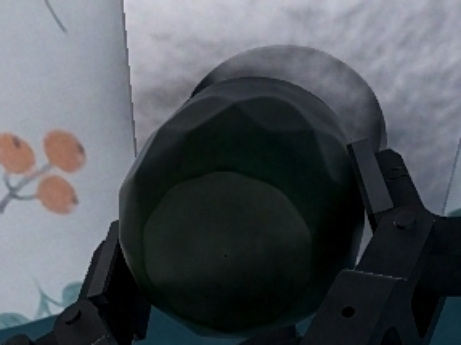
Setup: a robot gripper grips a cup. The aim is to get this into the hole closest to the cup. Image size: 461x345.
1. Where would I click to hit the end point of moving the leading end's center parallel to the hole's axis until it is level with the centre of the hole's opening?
(255, 171)

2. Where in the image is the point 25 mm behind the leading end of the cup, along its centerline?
(246, 202)

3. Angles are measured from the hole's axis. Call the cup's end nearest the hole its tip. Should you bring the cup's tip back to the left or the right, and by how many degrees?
The left, 4°

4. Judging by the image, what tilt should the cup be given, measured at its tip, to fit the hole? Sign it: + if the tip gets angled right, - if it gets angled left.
-4°

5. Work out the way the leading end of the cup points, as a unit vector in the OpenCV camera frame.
[0.12, -0.34, 0.93]

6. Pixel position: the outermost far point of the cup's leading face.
(251, 274)

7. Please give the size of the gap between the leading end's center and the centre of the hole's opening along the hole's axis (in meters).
0.0095 m

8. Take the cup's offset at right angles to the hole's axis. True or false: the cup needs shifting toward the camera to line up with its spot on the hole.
True

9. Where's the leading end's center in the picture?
(254, 182)

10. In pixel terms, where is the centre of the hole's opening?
(280, 151)

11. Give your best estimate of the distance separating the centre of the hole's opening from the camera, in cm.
19.8 cm

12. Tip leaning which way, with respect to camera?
Away from the camera.
